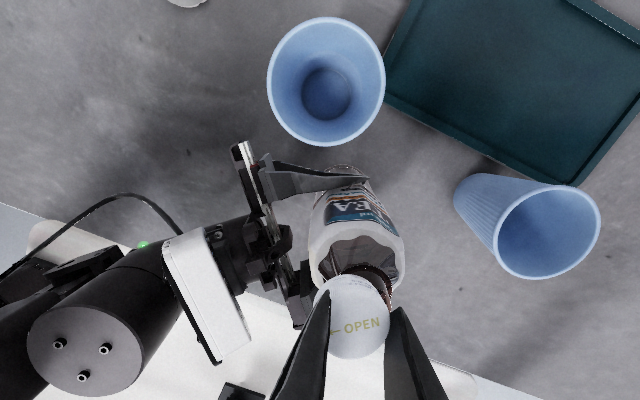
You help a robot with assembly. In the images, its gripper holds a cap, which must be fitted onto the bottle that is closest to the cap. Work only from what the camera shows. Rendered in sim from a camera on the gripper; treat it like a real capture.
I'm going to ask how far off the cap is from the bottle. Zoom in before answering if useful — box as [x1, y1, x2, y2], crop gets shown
[250, 220, 430, 400]
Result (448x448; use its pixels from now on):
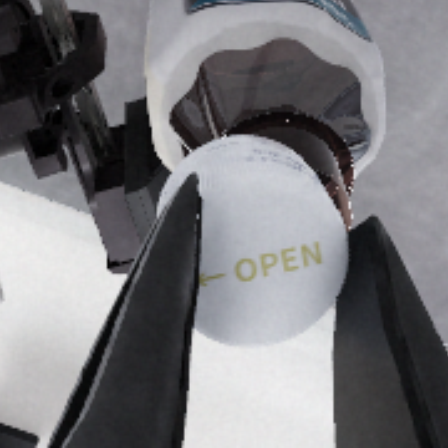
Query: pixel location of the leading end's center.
(240, 215)
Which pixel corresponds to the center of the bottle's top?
(288, 220)
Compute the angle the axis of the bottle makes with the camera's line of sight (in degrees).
40
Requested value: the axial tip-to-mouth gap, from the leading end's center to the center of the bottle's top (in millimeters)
7.0
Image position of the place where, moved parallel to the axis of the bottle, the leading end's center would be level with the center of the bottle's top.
(237, 189)
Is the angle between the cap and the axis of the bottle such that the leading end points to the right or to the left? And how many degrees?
8 deg left
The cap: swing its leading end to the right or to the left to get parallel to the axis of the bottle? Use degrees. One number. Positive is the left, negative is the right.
-8
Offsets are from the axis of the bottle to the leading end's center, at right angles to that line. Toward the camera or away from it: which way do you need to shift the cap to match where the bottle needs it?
Away
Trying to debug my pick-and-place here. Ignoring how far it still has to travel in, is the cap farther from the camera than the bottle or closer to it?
Closer
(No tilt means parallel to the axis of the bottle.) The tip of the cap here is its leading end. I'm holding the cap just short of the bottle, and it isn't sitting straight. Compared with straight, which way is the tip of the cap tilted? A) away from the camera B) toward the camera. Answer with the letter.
A
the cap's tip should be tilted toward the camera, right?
yes
